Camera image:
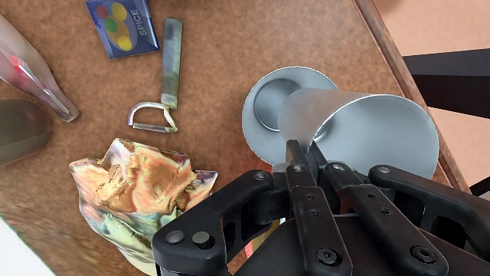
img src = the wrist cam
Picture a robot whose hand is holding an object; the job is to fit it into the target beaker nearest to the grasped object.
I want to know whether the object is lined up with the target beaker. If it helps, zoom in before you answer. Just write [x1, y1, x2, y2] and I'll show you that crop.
[220, 20, 410, 210]
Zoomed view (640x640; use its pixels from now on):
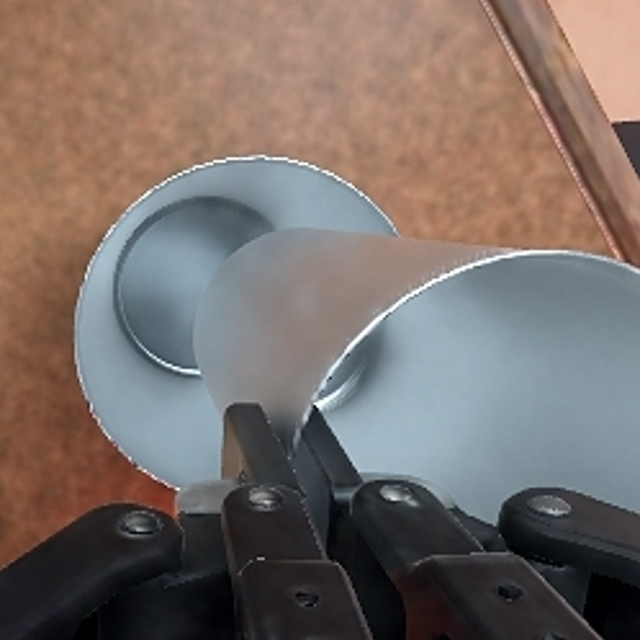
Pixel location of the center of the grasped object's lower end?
(288, 327)
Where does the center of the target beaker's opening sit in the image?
(248, 337)
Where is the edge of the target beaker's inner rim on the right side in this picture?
(421, 337)
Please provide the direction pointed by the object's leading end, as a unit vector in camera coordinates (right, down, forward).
[-0.11, -0.30, 0.95]
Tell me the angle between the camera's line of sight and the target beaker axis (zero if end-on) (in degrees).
14
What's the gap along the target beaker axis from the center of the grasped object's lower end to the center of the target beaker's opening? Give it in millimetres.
Hard to tell when looking along the axis: about 2 to 33 mm. A look from the side would help.
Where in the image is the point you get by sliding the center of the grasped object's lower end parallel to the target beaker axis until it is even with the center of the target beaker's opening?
(272, 314)
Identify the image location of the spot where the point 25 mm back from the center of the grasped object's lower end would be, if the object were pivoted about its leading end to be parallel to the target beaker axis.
(308, 342)
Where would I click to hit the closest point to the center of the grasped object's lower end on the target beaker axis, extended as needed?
(262, 352)
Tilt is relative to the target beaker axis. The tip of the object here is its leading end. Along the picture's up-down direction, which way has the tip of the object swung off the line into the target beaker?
Upward
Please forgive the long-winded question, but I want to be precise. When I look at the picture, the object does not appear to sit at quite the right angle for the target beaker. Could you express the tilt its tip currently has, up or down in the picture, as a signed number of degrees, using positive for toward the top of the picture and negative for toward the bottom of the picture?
+4°
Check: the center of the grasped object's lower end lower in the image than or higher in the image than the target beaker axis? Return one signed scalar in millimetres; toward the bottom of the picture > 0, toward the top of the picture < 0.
-7
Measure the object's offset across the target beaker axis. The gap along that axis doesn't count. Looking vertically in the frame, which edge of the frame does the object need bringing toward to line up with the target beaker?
The bottom edge
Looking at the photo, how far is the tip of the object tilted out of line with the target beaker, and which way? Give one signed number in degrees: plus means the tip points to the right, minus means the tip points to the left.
-7°
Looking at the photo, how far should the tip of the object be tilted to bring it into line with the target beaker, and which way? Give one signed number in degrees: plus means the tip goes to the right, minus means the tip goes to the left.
7°
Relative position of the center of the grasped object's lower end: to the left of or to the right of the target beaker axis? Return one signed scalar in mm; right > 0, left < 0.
+7
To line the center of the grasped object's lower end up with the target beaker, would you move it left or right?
left
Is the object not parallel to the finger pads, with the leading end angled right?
no
